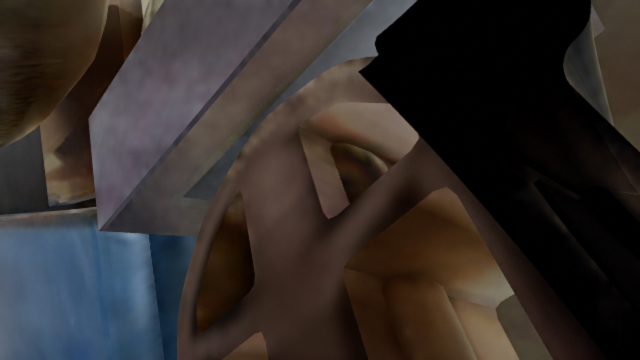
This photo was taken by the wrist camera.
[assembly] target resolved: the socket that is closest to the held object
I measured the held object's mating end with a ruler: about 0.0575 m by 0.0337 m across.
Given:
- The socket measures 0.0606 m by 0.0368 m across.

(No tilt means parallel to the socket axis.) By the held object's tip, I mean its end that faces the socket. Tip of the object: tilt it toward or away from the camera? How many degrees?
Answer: Toward, 13.3°
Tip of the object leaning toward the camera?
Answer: No
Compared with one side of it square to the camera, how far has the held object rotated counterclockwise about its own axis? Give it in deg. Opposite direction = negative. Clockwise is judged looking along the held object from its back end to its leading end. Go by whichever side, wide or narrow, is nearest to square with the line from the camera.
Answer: 33.9
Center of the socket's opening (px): [345, 127]
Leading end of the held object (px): [332, 158]
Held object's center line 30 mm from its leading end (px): [384, 302]
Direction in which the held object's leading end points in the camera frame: [-0.23, -0.72, 0.65]
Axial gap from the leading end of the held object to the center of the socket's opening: 0.6 cm
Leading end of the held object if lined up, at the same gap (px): [355, 150]
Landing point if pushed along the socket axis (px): [323, 135]
